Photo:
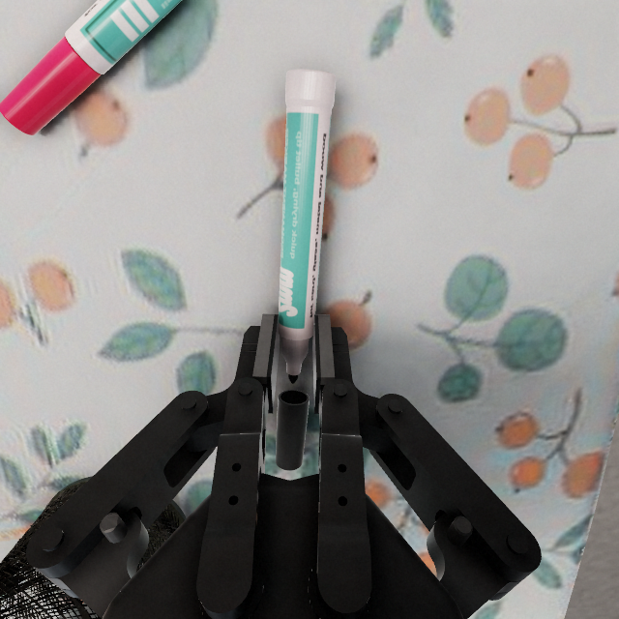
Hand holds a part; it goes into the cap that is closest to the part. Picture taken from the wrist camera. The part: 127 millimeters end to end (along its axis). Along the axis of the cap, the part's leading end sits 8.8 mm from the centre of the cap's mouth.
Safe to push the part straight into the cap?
No. Swing the part's tail end 5° away from the camera, pivoting on its leading end. Move the part 2.2 mm away from the camera. Then push it straight in.
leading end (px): (292, 382)
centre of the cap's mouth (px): (293, 397)
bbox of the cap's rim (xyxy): [280, 390, 306, 404]
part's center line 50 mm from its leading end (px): (298, 282)
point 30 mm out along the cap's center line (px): (298, 339)
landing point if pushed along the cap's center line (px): (291, 399)
